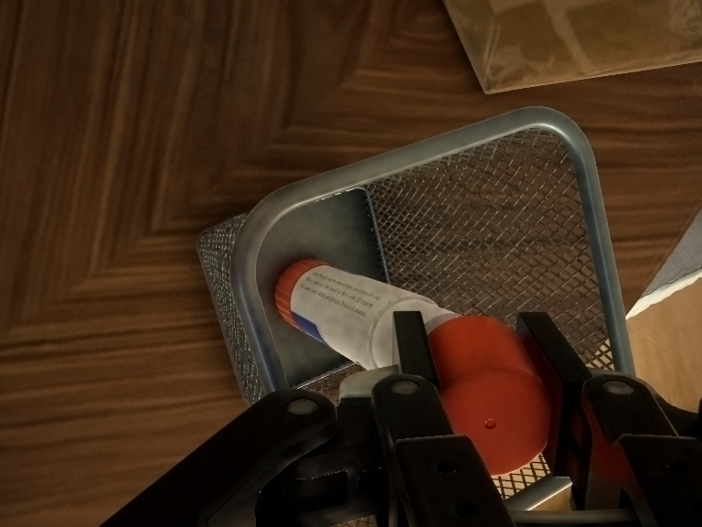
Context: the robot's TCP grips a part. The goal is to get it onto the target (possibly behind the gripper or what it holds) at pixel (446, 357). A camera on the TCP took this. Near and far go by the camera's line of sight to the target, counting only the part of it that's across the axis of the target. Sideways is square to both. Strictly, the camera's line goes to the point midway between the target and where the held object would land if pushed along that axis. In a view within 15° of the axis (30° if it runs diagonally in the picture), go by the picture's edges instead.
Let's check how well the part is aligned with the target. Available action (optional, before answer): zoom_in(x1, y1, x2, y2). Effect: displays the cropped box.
zoom_in(310, 217, 620, 527)
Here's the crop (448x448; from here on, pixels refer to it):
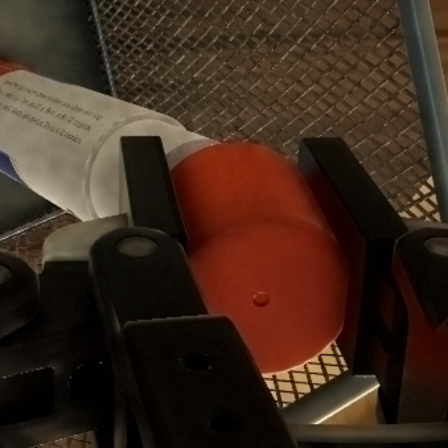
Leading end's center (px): (232, 215)
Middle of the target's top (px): (197, 203)
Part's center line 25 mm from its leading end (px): (260, 296)
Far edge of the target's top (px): (245, 225)
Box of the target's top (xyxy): [140, 139, 252, 267]
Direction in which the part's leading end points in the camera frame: [0.00, -0.32, 0.95]
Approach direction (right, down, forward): [-0.42, -0.12, 0.90]
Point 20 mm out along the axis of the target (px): (266, 235)
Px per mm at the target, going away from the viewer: 4.7
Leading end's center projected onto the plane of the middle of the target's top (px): (197, 200)
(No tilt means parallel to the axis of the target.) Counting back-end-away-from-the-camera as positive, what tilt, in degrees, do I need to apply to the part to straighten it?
18 degrees
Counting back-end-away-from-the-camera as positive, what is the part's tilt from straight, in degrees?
-18 degrees
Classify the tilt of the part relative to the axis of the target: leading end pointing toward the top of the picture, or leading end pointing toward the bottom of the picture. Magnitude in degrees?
Up, 21°
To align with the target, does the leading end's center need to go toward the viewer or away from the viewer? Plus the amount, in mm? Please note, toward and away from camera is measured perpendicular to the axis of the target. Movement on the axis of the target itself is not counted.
Away, 0.4 mm
